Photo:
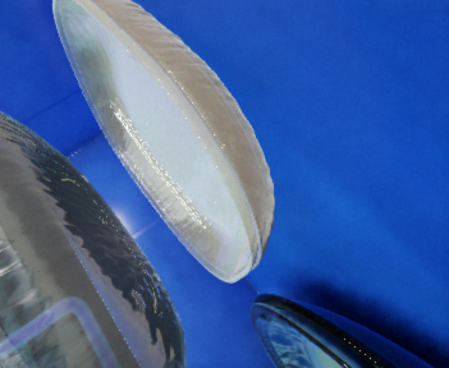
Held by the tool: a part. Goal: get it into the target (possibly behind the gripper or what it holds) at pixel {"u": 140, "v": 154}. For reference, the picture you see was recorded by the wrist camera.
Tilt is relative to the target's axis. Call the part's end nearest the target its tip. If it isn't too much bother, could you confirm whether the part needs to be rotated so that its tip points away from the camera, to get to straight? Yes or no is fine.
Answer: Yes
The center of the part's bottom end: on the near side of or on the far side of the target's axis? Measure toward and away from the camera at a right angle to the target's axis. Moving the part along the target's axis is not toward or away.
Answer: near side
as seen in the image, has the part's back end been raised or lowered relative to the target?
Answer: it's been lowered.
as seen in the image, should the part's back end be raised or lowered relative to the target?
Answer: it should be raised.
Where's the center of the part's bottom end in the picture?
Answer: (106, 219)
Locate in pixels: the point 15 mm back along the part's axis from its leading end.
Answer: (79, 240)
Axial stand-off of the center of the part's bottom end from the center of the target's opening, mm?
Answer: 31.4 mm
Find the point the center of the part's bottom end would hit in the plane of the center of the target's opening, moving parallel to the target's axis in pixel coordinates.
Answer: (164, 180)
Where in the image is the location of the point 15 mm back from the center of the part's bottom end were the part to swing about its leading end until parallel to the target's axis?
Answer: (77, 239)
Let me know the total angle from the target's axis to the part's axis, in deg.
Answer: 9
